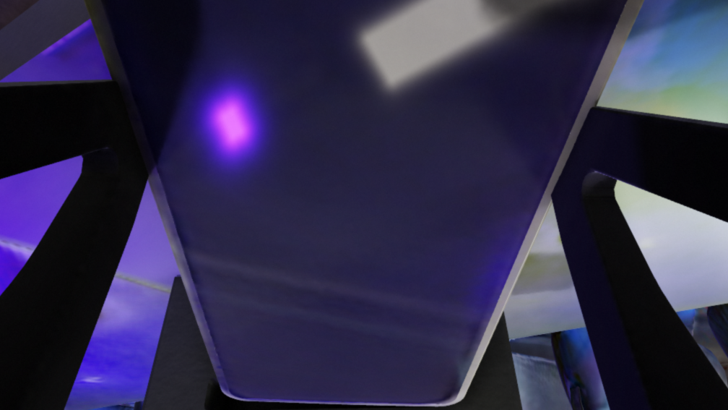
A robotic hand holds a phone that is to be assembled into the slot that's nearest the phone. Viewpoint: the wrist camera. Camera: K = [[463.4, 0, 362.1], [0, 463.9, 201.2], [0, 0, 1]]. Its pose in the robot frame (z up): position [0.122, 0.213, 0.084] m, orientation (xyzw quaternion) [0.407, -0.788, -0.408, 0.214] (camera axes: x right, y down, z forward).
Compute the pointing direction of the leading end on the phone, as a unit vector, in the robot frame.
[-0.77, 0.61, 0.21]
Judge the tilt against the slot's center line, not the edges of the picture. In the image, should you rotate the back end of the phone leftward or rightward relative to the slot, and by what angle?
Leftward, 5°
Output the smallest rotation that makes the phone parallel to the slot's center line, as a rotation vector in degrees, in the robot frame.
[-7, -10, 5]
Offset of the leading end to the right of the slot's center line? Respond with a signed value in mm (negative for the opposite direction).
+8.3
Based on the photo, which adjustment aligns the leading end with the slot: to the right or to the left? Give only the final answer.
left
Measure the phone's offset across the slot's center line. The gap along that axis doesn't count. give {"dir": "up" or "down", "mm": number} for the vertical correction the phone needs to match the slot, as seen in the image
{"dir": "up", "mm": 0.8}
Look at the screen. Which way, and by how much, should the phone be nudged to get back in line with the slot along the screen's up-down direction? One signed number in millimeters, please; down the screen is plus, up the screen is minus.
-0.8 mm
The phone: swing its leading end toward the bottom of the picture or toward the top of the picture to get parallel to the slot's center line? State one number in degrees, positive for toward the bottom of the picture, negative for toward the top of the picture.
-12
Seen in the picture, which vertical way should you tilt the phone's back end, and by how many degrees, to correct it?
Down, 12°
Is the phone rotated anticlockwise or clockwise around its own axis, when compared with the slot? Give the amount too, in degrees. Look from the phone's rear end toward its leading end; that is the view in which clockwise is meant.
1 degree clockwise
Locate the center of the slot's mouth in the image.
[320, 392]
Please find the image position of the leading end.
[343, 392]
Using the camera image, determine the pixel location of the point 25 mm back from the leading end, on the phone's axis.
[345, 354]
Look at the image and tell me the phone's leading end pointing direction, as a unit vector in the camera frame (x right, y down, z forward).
[-0.05, 0.73, 0.68]
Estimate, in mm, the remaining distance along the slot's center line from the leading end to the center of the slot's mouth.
Unclear when looking along the axis: roughly 0 to 14 mm. A side view would help.
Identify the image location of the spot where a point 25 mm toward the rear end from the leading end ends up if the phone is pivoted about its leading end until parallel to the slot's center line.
[337, 371]
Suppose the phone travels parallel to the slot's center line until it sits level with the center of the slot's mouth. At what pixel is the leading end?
[344, 394]
